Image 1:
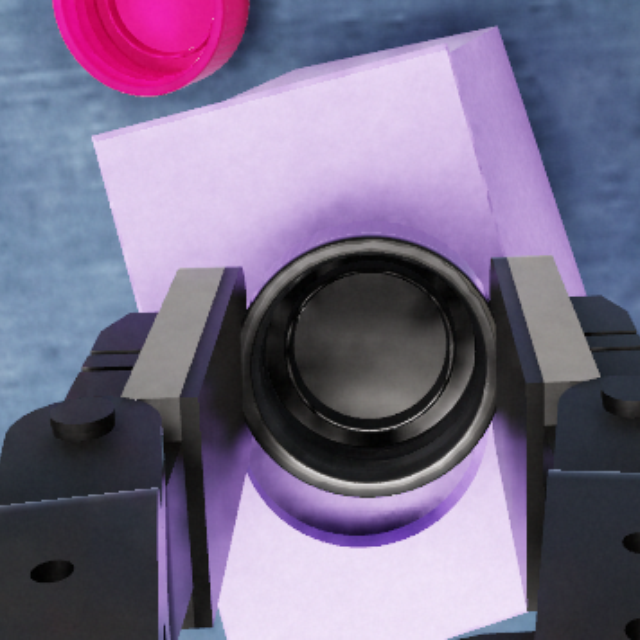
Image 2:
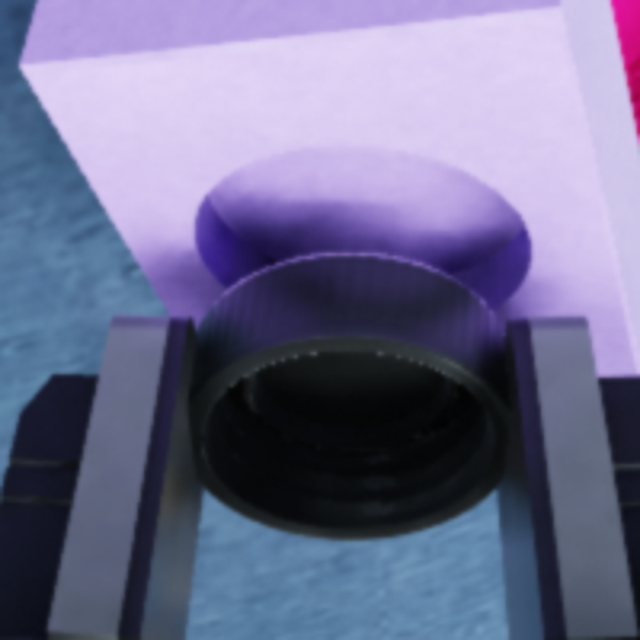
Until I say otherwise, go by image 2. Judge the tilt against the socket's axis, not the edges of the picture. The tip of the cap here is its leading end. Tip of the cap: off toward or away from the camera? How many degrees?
Away, 11°
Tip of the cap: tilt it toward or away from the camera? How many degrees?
Toward, 11°
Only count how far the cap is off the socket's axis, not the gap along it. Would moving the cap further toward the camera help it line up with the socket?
Yes
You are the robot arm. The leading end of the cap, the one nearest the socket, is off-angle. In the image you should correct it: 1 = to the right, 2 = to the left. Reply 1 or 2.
1
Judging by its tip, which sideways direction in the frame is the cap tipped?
Left
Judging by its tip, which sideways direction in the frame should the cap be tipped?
Right
